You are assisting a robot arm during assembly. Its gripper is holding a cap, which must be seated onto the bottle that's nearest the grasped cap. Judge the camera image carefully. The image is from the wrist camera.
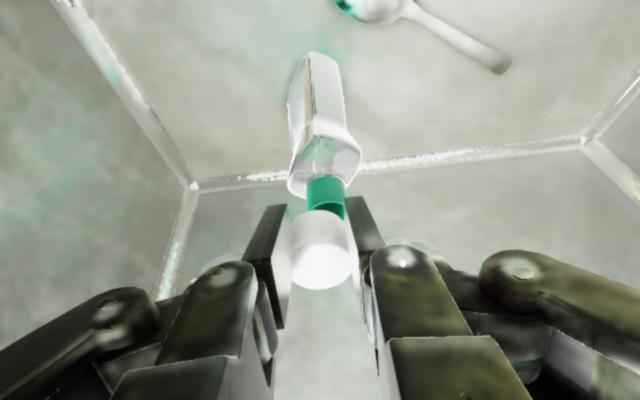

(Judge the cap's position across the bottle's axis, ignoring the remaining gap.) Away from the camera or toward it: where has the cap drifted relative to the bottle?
Toward it

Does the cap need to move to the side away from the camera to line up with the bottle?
Yes

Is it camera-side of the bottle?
Yes.

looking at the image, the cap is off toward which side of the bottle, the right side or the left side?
the left side

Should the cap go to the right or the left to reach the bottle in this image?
The right

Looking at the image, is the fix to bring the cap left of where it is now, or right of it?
The fix is to bring it right.

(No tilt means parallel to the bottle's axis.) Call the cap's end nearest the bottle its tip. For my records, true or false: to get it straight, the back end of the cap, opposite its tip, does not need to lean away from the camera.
False
